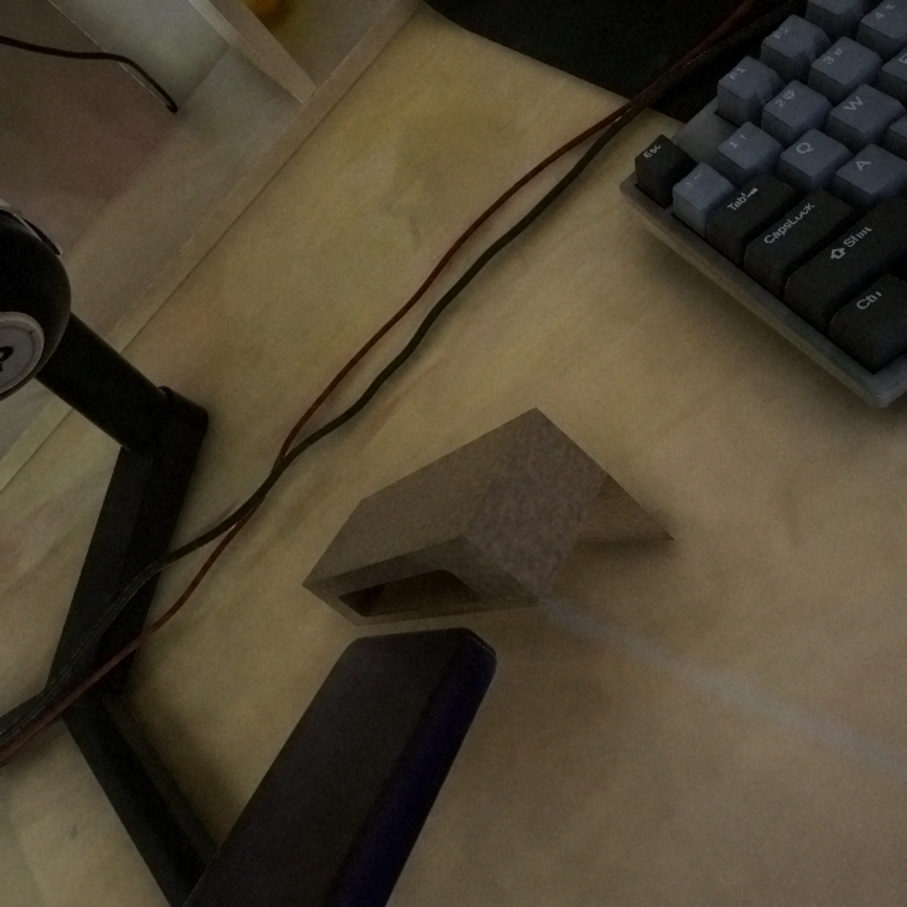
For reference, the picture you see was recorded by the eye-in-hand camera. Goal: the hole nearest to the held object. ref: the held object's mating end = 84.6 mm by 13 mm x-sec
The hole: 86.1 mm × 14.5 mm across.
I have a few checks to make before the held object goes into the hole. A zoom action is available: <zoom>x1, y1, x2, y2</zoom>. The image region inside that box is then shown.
<zoom>160, 447, 620, 907</zoom>
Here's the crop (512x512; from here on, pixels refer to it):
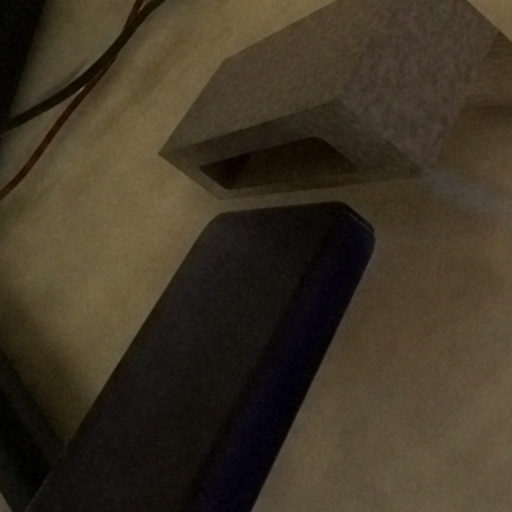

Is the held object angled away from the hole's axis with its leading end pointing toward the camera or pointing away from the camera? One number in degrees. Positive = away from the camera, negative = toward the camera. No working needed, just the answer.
1

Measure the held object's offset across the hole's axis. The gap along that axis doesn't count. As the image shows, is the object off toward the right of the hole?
Yes

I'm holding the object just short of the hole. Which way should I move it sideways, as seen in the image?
Left.

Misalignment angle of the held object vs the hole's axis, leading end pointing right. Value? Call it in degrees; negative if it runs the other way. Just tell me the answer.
-1

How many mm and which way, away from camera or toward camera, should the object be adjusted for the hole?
3.2 mm away from the camera.

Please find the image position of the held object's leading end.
[286, 214]

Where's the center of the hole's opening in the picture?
[264, 167]

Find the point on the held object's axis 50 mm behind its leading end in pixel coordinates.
[184, 396]

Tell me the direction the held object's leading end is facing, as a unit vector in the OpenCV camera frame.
[0.46, -0.73, 0.51]

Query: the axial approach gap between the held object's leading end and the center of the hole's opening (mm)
8.8 mm

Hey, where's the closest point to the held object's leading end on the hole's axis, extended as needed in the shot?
[248, 194]

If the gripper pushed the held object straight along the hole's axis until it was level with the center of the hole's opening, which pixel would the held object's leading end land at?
[302, 186]
